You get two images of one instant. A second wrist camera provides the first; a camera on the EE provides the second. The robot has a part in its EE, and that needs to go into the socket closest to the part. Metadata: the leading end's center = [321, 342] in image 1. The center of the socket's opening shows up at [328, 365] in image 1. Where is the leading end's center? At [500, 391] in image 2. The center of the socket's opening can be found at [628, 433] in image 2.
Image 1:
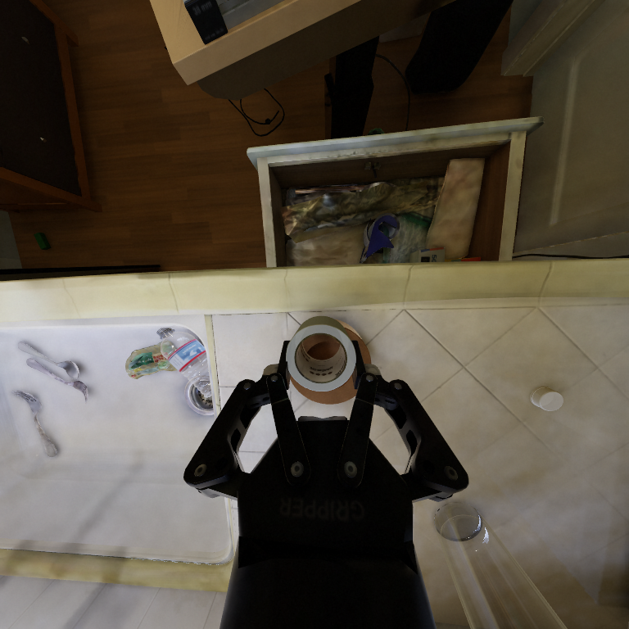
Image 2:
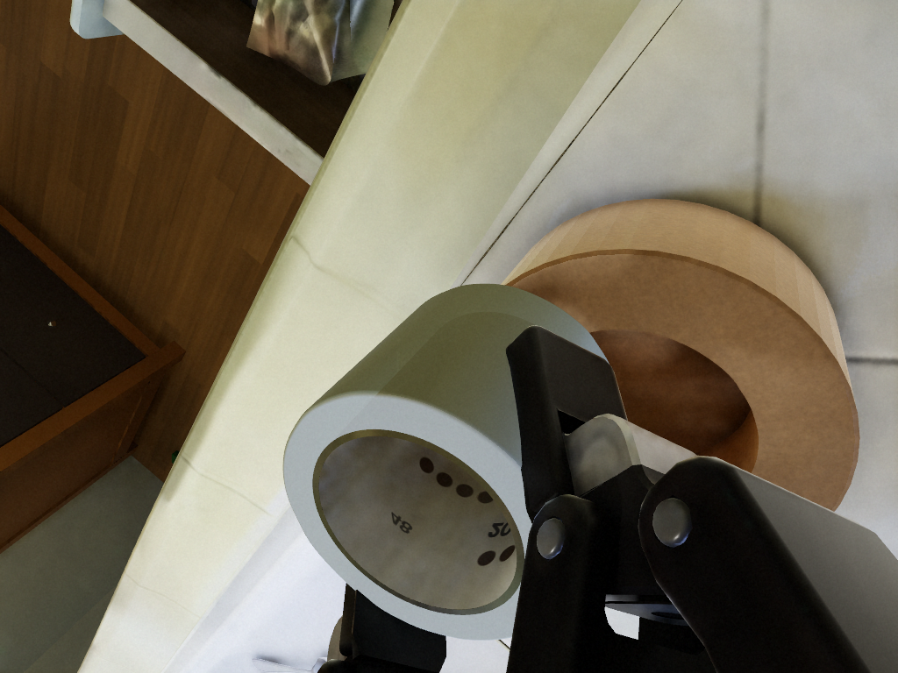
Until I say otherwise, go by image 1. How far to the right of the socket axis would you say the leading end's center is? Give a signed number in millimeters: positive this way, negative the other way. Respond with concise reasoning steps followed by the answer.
Leading end at [321, 342], socket at [328, 365]
Gap along the axis ≈ 12.0 mm
Pushed straight in, it lands at [321, 339]
Its miss has a component of 7.3 px to the left
Scale that way ≈ 0.88 px/mm
Offset = 7.3 / 0.88 = 8.3 mm
Answer: -8.3
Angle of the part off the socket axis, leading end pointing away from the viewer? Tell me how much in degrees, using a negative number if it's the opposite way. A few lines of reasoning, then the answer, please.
Leading end at [321, 342]
30 mm back along its center line: [320, 351]
If it were straight, that would be at [320, 351]
The difference has a component of 0.4 px toward the viewer
At about 1.07 px/mm, that's 0.4 / 1.07 = 0.4 mm
Its tail end leans asin(0.4 / 30) = 1° that way, so its leading end points away from the viewer
Answer: 1
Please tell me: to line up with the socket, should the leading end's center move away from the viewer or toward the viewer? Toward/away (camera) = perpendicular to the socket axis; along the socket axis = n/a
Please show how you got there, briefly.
Image 1: leading end at [321, 342], socket at [328, 365]
Image 2: leading end at [500, 391], socket at [628, 433]
Let g be the gap along the axis, d the offset away from image 1's camera, and s the offset to the right in image 1
s ≈ -8.3 mm
In image 1 it looks -24.2 mm out along the axis: 0.4 g + 0.91 d + 0.04 s = -24.2
In image 2 it looks -0.5 mm out along the axis: 0.61 g + 0.42 d - 0.67 s = -0.5
Solving: g = 11.6 mm, d = -31.3 mm
Answer: away
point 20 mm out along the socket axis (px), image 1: [328, 373]
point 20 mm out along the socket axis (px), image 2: [613, 485]
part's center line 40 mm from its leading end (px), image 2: [430, 500]
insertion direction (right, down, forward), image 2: [0.40, -0.46, 0.79]
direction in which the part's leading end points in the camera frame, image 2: [0.40, -0.45, 0.80]
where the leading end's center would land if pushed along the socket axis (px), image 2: [516, 366]
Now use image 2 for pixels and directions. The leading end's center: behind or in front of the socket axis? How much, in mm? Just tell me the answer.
in front, 4.6 mm
